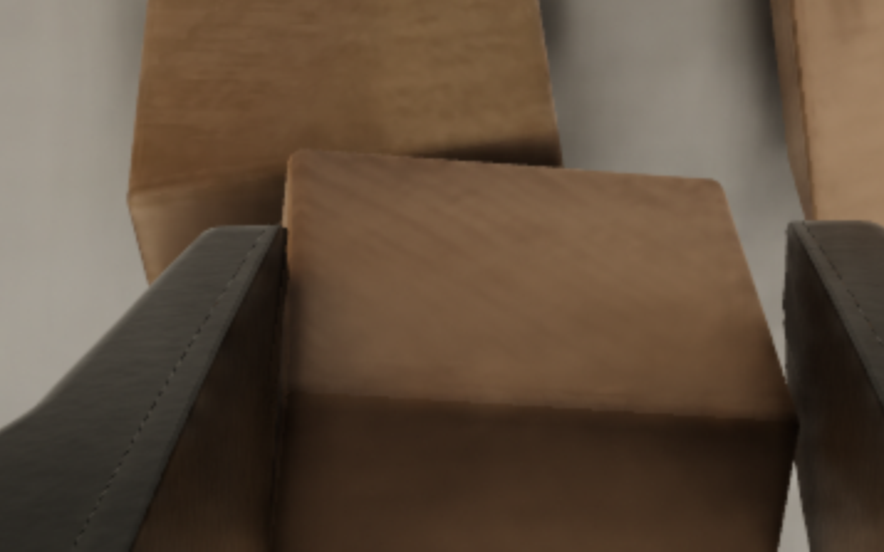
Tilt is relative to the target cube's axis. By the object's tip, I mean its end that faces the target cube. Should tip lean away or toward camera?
toward

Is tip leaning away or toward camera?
away

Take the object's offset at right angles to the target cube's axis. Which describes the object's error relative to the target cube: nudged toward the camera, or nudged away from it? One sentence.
It's nudged toward the camera.

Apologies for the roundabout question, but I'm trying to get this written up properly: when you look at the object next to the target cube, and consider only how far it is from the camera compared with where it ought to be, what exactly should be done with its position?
Move it farther from the camera

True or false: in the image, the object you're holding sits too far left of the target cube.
False

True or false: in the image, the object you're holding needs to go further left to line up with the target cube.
True

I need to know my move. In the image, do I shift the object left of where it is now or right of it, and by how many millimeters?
Left of it, 7.5 mm

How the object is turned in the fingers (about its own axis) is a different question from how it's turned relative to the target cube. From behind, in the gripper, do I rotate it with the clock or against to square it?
against

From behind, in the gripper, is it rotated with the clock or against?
with

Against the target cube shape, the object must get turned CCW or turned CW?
CCW

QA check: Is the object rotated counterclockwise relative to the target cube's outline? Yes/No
No

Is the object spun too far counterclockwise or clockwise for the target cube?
Clockwise
